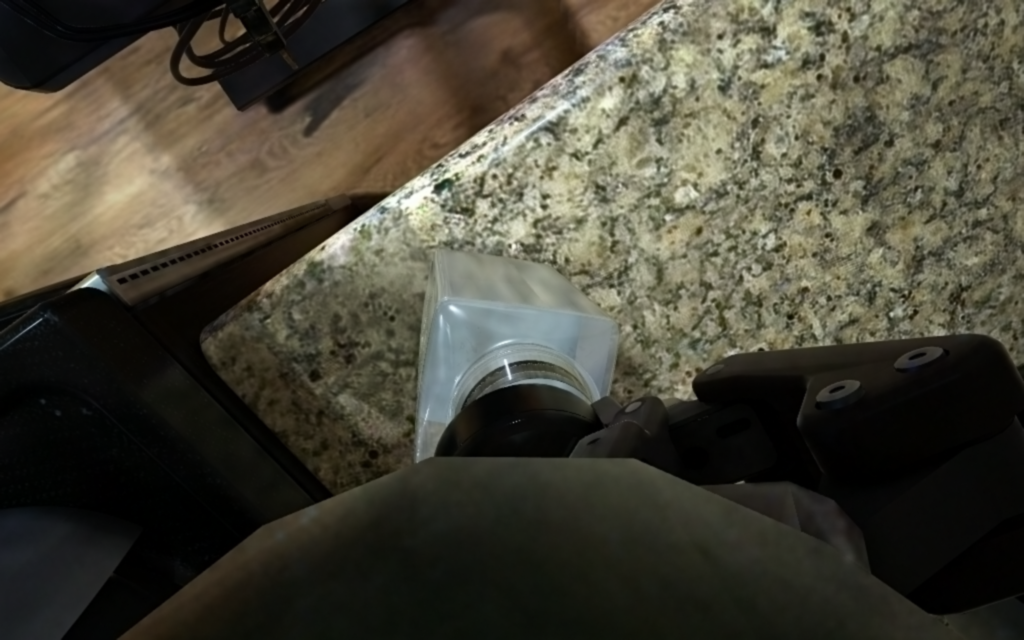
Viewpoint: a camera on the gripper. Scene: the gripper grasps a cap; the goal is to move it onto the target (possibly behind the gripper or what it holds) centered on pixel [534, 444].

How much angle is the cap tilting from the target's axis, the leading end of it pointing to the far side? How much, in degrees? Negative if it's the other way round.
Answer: -4
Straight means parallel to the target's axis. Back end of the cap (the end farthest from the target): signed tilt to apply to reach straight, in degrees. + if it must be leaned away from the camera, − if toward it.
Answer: -4°
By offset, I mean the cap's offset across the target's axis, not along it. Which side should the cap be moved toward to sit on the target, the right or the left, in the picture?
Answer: right
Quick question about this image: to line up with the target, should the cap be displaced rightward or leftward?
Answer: It should be displaced rightward.
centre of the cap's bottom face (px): (522, 463)
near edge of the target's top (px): (511, 378)
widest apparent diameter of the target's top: 151 px
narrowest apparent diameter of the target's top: 133 px
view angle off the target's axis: 30°
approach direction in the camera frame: [-0.14, -0.27, 0.95]
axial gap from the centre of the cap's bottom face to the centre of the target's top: 10.7 mm
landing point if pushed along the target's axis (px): (517, 446)
